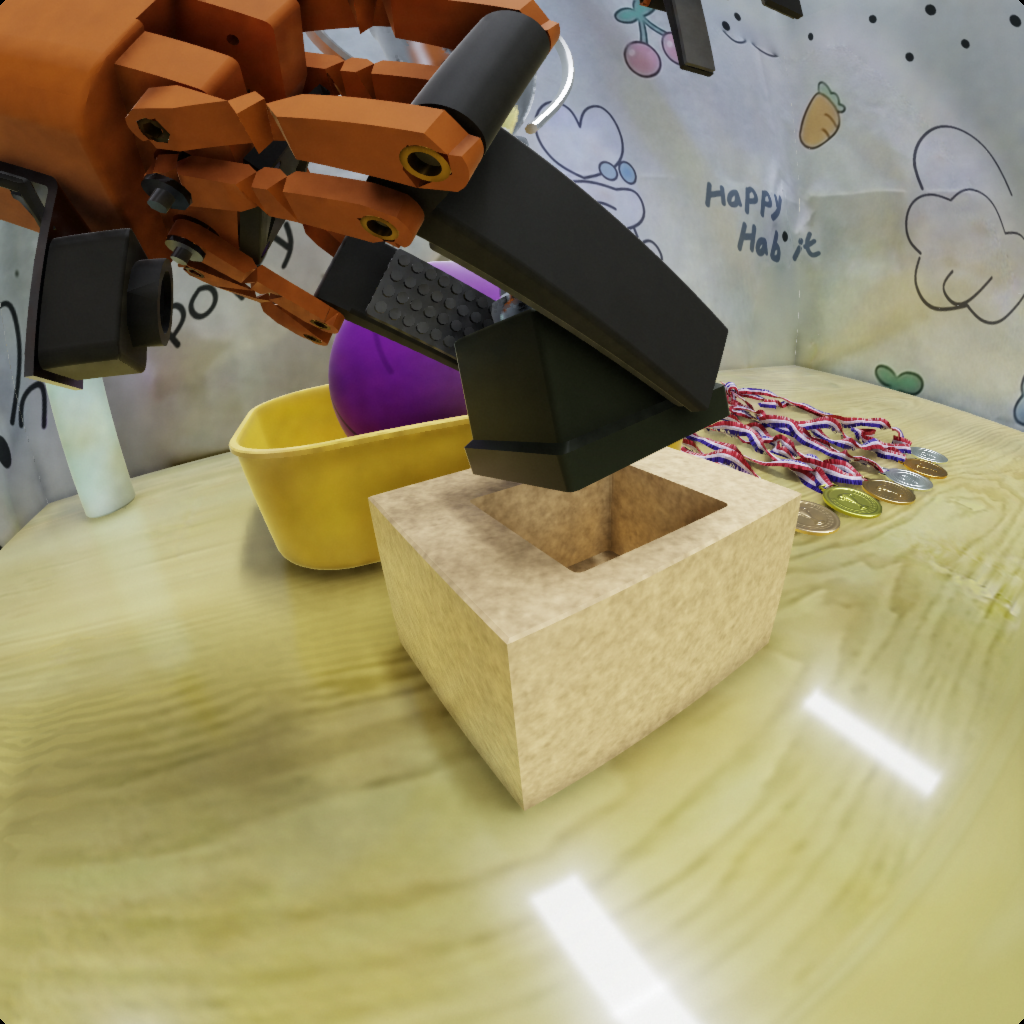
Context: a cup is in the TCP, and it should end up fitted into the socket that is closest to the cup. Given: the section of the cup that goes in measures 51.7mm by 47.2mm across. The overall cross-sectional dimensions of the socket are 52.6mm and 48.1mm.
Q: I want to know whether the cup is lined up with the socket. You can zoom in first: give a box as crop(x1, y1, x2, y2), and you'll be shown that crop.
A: crop(330, 210, 830, 710)
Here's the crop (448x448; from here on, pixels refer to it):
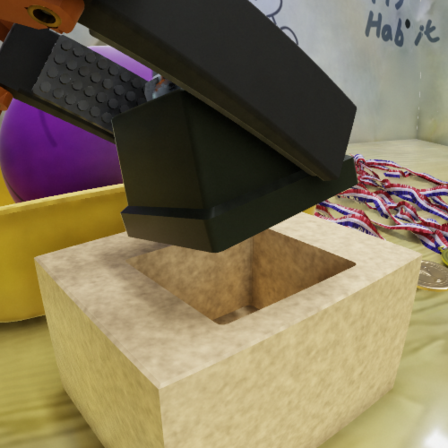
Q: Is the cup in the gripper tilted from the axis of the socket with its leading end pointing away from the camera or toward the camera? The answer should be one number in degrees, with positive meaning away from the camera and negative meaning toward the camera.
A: -4
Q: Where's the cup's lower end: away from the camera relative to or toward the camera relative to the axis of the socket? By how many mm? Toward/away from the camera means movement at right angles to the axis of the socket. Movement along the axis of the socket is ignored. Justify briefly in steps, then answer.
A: Leading end at (239, 209), socket at (240, 261)
Gap along the axis ≈ 16.2 mm
Pushed straight in, it lands at (240, 261)
Its miss has a component of 0.1 px toward the camera
Scale that way ≈ 1.4 px/mm
Offset = 0.1 / 1.4 = 0.1 mm
Final answer: toward, 0.1 mm
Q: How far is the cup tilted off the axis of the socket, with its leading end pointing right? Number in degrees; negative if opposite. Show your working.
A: Leading end at (239, 209)
20 mm back along its center line: (221, 140)
If it were straight, that would be at (238, 138)
The difference has a component of 17.7 px left
At about 3.7 px/mm, that's 17.7 / 3.7 = 4.8 mm
Its tail end leans asin(4.8 / 20) = 14° that way, so its leading end points right
Final answer: 14
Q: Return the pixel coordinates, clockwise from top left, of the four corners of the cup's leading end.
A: (126, 236), (253, 182), (360, 182), (217, 253)
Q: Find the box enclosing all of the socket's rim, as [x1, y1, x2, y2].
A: [123, 222, 358, 326]
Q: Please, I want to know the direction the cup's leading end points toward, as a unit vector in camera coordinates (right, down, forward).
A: [0.29, 0.91, 0.31]
